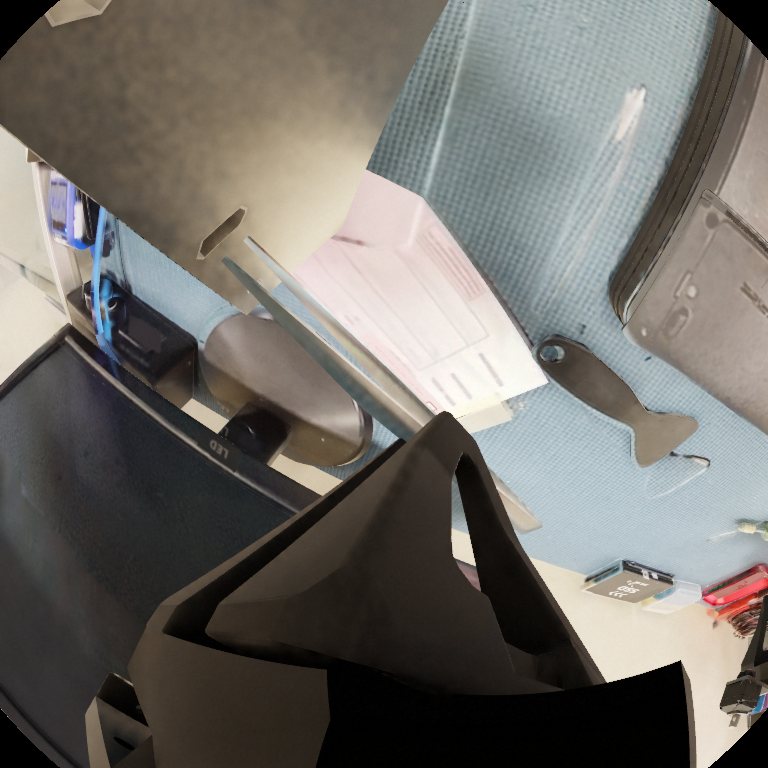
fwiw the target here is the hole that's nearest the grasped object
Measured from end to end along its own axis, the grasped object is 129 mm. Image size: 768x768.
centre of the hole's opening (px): [221, 233]
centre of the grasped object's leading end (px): [234, 247]
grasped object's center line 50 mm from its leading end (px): [379, 385]
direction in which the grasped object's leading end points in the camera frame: [-0.69, -0.66, -0.29]
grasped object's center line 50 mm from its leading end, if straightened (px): [376, 392]
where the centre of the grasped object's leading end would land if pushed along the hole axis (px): [221, 233]

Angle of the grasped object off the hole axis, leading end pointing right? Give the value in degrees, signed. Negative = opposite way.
-2

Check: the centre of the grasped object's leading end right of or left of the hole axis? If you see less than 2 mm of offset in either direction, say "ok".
ok

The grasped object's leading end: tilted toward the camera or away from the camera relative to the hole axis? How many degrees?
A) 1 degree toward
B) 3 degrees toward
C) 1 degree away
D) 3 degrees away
B

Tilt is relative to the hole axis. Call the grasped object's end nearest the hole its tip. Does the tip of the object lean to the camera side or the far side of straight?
It leans to the camera side, by 3°.
